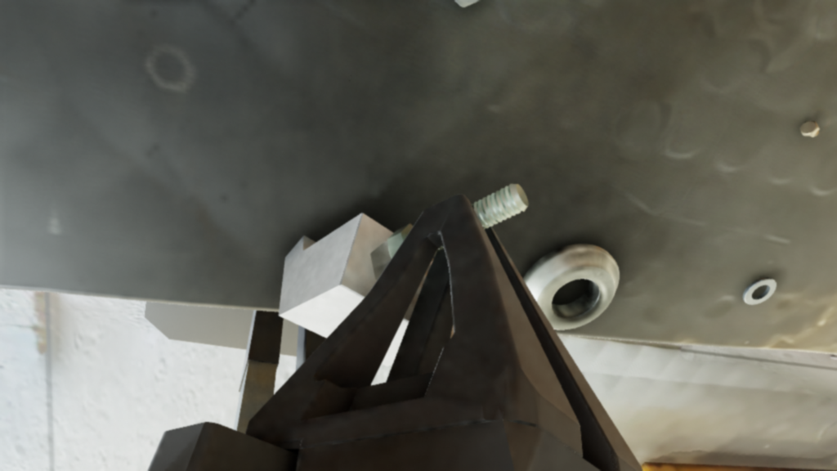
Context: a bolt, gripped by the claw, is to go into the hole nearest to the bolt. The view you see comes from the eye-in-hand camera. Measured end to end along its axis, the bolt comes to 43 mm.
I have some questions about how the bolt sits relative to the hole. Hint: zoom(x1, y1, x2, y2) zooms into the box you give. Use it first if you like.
zoom(300, 120, 530, 350)
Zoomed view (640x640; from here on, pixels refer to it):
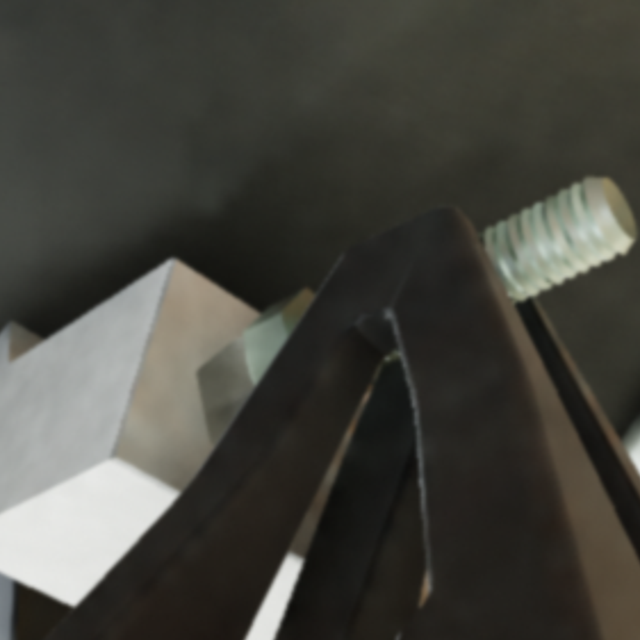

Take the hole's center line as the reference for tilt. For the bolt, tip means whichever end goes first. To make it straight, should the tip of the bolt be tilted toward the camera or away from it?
The tip should be tilted 14.2° away from the camera.

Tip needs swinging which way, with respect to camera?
Away from the camera.

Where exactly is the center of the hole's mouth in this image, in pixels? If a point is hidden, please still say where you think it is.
(253, 405)

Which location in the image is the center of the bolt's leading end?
(282, 373)

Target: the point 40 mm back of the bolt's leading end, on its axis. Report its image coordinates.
(592, 221)

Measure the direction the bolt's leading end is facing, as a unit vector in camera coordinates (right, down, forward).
[-0.79, 0.40, 0.47]

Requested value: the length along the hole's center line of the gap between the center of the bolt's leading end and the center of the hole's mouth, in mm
7 mm

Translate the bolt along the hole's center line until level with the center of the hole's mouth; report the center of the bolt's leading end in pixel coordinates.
(246, 391)

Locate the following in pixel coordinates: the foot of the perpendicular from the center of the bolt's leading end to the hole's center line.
(289, 388)
